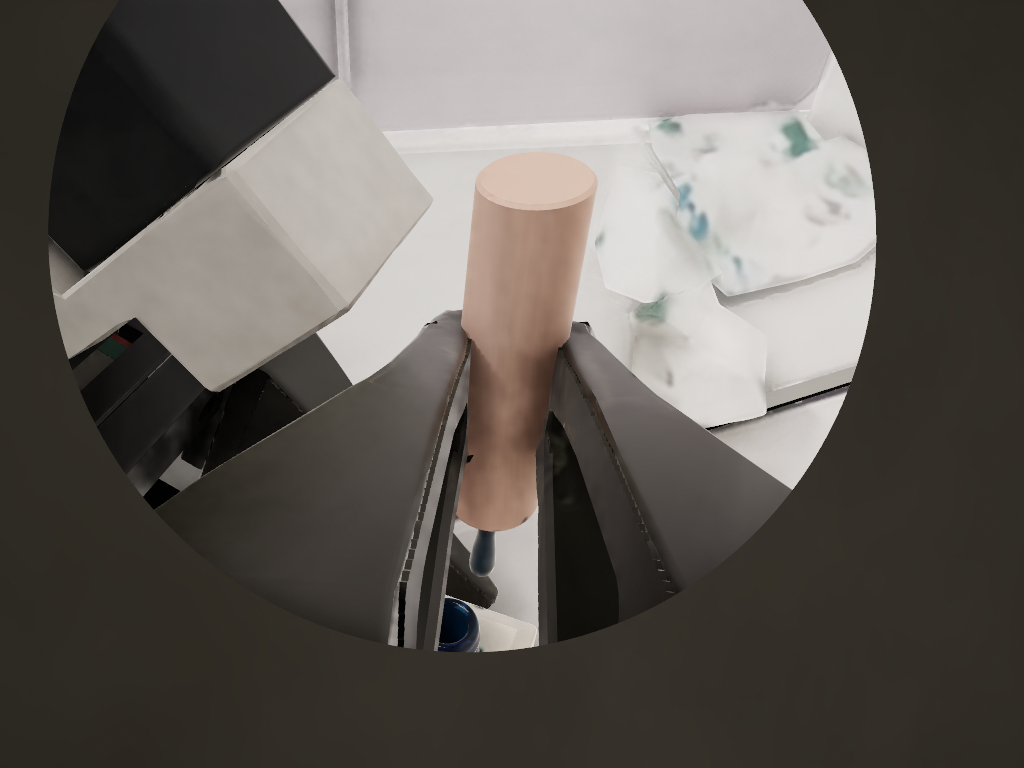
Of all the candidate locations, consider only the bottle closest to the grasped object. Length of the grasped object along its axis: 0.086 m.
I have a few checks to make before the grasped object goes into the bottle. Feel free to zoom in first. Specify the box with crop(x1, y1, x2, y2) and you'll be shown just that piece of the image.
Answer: crop(350, 430, 590, 670)
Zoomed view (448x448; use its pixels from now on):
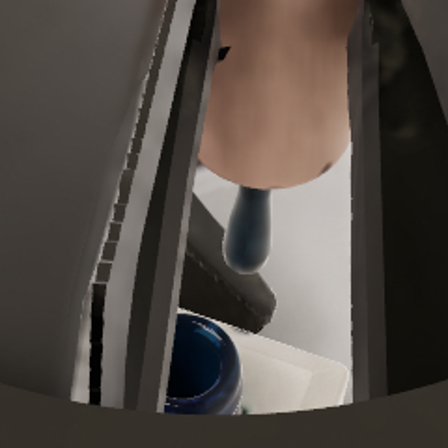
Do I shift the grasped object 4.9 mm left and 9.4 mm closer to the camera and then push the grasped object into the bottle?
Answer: Not yet. Swing the grasped object's upper end 6° farther from the camera, pivoting on its bottom. Then make that move, and slide it straight in.
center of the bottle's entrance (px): (182, 359)
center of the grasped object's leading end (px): (245, 260)
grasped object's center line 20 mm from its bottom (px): (261, 146)
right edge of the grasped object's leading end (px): (267, 262)
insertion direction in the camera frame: [-0.11, 0.74, 0.66]
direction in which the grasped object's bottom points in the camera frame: [-0.10, 0.67, 0.74]
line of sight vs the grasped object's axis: 30°
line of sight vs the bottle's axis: 32°
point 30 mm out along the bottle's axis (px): (203, 160)
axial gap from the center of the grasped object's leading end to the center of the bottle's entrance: 3.9 mm
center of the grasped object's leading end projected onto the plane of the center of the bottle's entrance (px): (241, 283)
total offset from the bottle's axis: 10.6 mm
